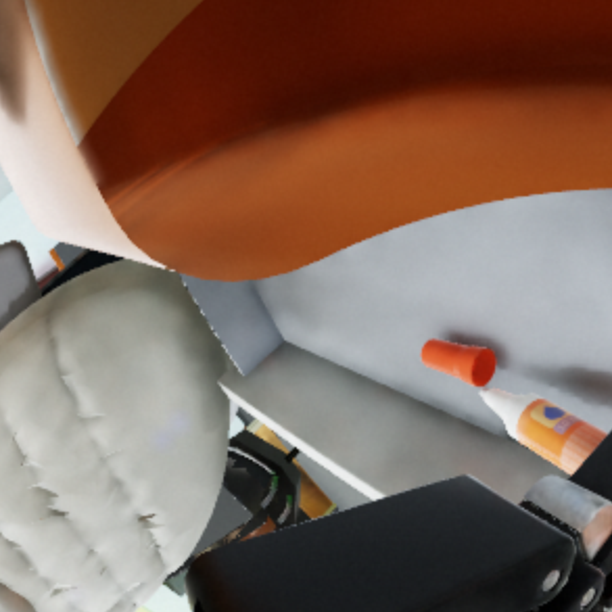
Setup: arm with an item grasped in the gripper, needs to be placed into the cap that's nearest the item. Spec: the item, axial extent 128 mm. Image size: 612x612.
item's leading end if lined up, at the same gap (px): (485, 368)
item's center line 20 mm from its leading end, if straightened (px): (527, 406)
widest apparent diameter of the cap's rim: 36 px
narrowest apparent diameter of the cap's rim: 21 px

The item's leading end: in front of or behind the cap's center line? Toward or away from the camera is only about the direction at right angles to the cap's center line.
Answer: behind

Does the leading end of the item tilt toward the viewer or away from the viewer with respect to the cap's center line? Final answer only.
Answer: away

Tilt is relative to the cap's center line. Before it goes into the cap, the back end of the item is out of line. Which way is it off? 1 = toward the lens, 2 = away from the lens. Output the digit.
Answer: 1
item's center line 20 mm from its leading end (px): (518, 412)
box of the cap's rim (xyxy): [472, 350, 494, 385]
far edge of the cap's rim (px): (493, 371)
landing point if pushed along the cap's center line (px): (480, 390)
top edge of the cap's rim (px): (489, 350)

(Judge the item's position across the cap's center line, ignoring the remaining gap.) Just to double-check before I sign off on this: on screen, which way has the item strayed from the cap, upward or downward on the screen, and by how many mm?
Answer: Downward, 8.1 mm

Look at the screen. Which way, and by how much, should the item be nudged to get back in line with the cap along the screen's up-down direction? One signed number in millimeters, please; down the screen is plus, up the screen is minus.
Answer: -8.1 mm

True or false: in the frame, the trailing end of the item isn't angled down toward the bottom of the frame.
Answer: False

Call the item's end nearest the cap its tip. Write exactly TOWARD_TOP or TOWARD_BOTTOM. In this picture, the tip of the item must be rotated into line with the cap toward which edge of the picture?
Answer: TOWARD_BOTTOM
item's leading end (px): (482, 391)
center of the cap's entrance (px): (483, 367)
